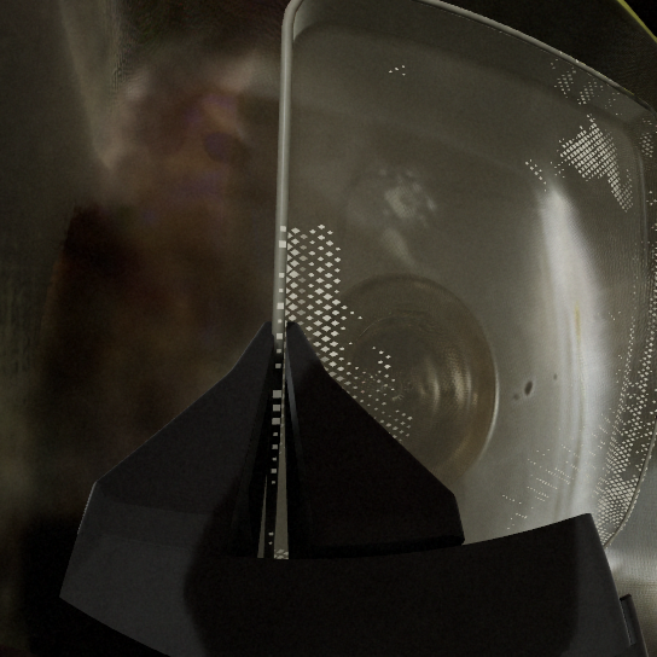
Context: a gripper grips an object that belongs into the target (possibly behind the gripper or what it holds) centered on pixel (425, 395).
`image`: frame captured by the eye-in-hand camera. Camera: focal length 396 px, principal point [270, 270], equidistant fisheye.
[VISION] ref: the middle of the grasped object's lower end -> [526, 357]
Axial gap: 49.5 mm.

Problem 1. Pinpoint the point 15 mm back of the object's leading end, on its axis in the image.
[550, 364]
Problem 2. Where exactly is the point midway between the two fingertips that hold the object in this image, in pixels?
[280, 337]
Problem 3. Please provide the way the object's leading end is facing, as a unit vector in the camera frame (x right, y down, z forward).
[-0.16, -0.02, 0.99]
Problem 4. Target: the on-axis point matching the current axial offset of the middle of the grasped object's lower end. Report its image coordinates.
[496, 389]
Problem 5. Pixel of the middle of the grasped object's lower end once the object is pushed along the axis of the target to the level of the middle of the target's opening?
[455, 369]
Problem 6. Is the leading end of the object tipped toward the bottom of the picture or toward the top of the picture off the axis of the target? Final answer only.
up
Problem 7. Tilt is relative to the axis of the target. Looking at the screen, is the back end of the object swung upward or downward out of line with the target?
downward
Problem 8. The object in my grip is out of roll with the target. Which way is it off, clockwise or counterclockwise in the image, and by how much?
Counterclockwise, by 6°.
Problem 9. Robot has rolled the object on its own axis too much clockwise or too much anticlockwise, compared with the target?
anticlockwise
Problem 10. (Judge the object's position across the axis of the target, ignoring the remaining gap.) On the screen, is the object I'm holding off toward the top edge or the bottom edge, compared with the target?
top
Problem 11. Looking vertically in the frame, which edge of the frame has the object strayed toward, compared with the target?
The top edge
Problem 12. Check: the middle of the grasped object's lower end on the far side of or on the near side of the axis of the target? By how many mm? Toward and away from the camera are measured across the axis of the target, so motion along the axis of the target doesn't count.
21 mm to the far side
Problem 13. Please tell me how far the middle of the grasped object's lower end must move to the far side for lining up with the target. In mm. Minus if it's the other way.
-21
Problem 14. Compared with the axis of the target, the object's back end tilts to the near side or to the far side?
near side
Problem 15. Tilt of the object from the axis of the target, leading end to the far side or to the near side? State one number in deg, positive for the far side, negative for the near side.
5
